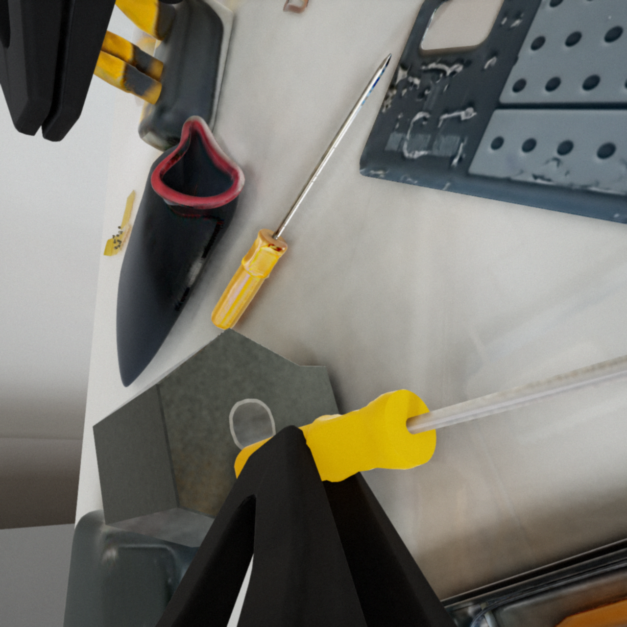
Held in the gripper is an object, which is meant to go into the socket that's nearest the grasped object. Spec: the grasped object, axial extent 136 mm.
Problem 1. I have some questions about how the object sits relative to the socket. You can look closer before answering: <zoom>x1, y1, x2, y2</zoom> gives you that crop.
<zoom>70, 327, 370, 627</zoom>
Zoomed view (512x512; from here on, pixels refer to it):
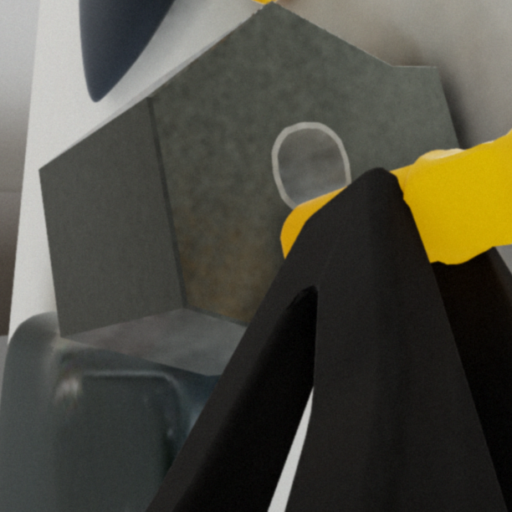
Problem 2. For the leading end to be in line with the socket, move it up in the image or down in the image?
up
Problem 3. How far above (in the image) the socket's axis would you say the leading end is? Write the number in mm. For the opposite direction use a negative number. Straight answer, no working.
-10.5
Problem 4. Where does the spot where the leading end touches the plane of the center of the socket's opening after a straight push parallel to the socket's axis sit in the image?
(260, 257)
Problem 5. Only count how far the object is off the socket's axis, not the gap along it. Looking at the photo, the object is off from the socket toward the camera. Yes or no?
Yes
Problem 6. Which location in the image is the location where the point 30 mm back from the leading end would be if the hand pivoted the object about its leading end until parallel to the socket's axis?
(455, 200)
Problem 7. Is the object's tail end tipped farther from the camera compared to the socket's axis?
no
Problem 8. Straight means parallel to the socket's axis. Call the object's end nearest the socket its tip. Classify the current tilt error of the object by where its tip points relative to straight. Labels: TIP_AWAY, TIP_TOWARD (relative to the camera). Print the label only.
TIP_AWAY
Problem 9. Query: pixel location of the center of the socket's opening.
(312, 167)
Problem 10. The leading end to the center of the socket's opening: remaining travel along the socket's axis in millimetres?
13.4 mm
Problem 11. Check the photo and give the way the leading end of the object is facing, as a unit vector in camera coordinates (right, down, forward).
[-0.60, 0.38, 0.70]
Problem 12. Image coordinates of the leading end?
(309, 243)
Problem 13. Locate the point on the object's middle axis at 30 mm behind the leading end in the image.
(443, 206)
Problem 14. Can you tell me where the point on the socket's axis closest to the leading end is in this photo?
(360, 148)
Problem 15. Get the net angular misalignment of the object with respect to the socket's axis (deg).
4°
